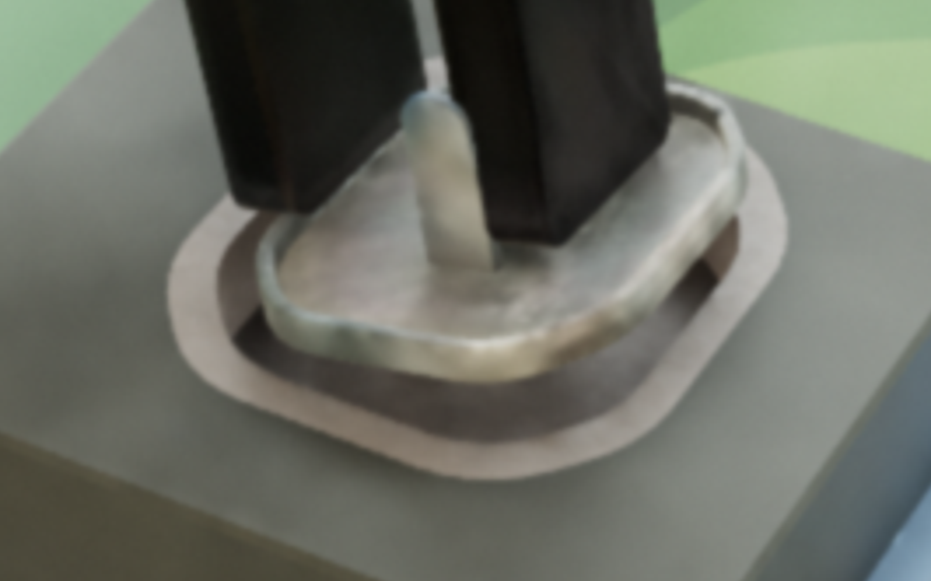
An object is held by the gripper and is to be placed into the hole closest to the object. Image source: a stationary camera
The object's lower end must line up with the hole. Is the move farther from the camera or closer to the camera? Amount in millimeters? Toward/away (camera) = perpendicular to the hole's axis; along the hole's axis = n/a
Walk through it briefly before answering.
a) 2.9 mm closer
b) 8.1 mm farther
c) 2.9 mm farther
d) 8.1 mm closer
Lower end at (506, 236), hole at (479, 255)
Gap along the axis ≈ 4.5 mm
Pushed straight in, it lands at (505, 279)
Its miss has a component of 23.3 px closer to the camera
Scale that way ≈ 7.93 px/mm
Offset = 23.3 / 7.93 = 2.9 mm
Answer: c
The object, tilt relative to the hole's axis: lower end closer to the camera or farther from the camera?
Closer
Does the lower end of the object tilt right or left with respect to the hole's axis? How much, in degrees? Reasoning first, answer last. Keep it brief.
Lower end at (506, 236)
10 mm back along its center line: (486, 130)
If it were straight, that would be at (510, 137)
The difference has a component of 24.3 px left
At about 12.74 px/mm, that's 24.3 / 12.74 = 1.9 mm
Its upper end leans asin(1.9 / 10) = 11° that way, so its lower end points right
Answer: Right, 11°
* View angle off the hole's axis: 50°
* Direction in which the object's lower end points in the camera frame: [0.18, 0.83, 0.53]
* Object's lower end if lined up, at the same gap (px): (481, 212)
